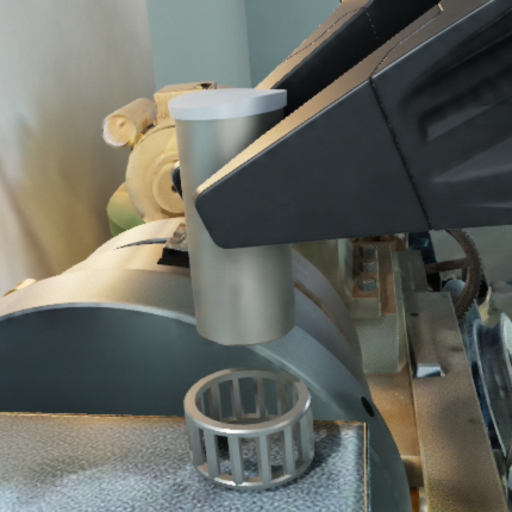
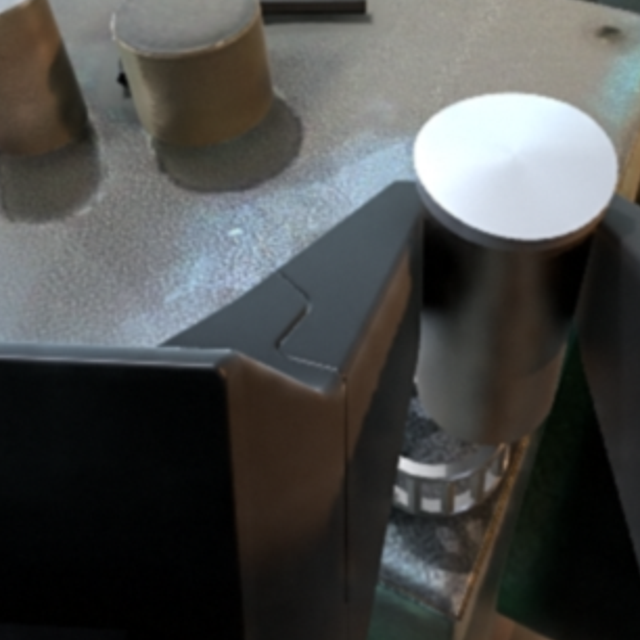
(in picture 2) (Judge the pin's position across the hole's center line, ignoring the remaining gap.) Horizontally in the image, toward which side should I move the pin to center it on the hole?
The left.
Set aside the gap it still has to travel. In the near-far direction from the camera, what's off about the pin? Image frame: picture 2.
It's too near the camera.
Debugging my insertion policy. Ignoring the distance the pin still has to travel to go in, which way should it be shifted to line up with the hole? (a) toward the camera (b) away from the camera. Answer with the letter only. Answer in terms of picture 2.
b
